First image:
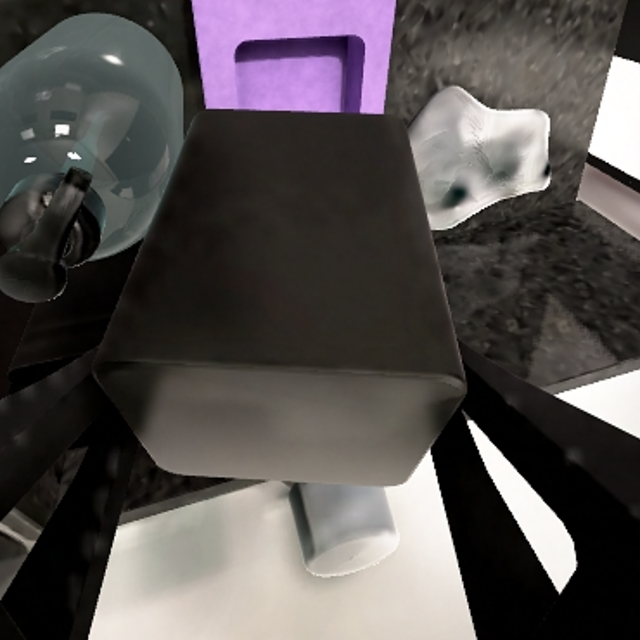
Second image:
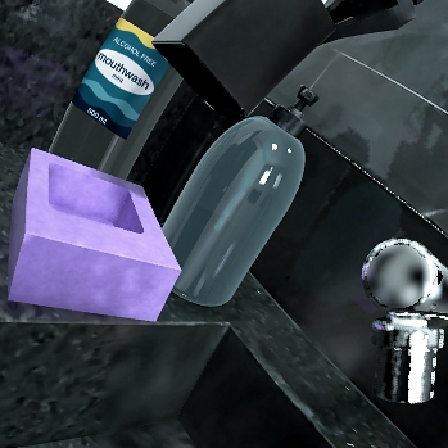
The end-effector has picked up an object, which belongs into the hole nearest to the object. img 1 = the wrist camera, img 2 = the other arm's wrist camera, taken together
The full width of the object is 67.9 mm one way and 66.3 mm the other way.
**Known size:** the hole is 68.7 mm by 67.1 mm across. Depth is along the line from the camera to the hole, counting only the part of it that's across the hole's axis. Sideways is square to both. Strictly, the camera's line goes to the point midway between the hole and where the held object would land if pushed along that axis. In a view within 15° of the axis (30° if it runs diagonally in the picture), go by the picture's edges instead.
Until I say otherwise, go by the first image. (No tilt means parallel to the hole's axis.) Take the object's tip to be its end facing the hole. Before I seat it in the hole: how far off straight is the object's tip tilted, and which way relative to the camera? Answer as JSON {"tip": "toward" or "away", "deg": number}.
{"tip": "toward", "deg": 3}

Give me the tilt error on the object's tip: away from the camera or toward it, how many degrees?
Toward the camera, 3°

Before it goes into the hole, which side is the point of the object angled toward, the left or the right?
It's angled toward the right.

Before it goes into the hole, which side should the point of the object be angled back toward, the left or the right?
It should be angled back toward the left.

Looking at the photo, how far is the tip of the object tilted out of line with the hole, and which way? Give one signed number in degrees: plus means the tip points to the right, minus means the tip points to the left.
18°

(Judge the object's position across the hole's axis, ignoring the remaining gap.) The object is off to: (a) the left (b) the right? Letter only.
a
